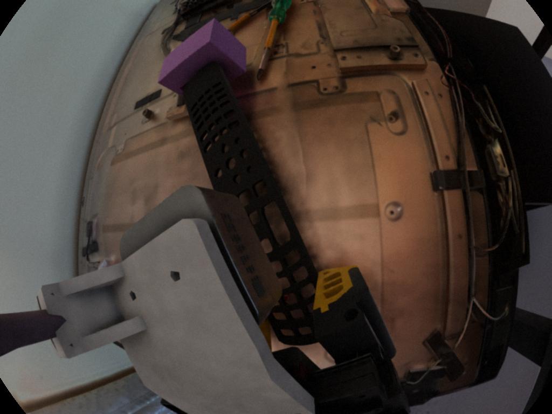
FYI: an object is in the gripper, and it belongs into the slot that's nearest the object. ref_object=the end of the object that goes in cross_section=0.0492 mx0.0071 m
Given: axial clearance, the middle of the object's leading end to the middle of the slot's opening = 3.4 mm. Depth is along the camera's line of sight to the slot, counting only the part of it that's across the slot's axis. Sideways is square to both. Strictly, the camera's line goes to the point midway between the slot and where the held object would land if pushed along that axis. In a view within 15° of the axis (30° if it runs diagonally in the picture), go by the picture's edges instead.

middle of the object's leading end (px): [198, 74]
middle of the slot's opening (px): [196, 78]
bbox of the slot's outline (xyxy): [179, 66, 216, 90]
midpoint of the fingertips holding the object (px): [291, 290]
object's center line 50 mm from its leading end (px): [210, 106]
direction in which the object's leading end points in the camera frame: [-0.40, -0.89, 0.19]
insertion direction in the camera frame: [-0.08, -0.98, 0.20]
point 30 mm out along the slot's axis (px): [193, 99]
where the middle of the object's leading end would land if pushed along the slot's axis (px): [198, 72]
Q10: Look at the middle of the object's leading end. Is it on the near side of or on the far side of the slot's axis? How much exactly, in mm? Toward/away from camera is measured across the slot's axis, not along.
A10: near side, 10.9 mm
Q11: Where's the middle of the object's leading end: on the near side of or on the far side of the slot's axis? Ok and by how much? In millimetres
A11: near side, 10.9 mm
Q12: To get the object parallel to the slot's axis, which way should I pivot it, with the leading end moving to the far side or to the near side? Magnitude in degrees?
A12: near side, 8°
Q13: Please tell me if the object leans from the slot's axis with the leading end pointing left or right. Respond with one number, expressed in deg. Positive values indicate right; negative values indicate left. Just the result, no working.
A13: -18
